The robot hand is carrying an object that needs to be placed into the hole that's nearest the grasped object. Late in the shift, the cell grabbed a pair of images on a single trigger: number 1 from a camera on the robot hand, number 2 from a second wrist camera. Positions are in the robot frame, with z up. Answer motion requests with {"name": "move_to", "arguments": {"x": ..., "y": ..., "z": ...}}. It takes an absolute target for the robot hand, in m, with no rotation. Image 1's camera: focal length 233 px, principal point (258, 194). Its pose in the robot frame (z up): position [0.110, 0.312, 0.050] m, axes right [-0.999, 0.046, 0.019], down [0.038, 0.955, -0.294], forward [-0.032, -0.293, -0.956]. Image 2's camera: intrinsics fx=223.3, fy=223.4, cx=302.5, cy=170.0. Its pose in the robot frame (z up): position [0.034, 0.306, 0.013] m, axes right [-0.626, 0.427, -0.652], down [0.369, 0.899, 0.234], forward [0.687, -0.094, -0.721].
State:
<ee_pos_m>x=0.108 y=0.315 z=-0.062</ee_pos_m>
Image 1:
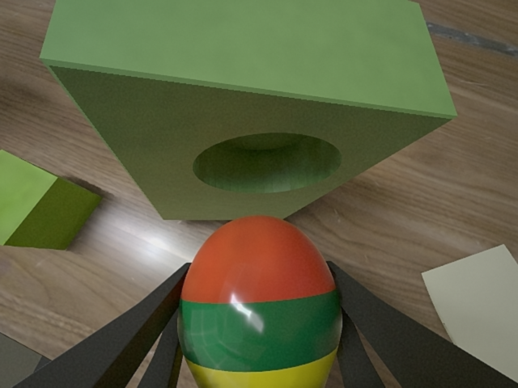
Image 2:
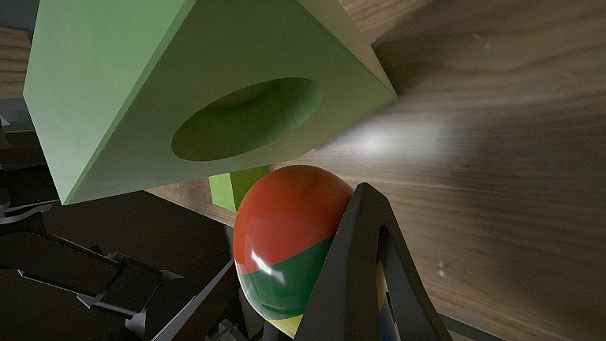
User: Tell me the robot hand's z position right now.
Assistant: -0.062 m

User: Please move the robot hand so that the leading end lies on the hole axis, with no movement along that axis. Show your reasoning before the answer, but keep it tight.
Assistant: Now at x=0.108 y=0.315 z=-0.062
Move by x=-0.006 y=0.000 z=0.004
x: 0.108 - 0.006 = 0.102
y: 0.315 + 0.000 = 0.315
z: -0.062 + 0.004 = -0.058
Answer: {"name": "move_to", "arguments": {"x": 0.102, "y": 0.315, "z": -0.058}}

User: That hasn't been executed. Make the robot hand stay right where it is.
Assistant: {"name": "move_to", "arguments": {"x": 0.108, "y": 0.315, "z": -0.062}}
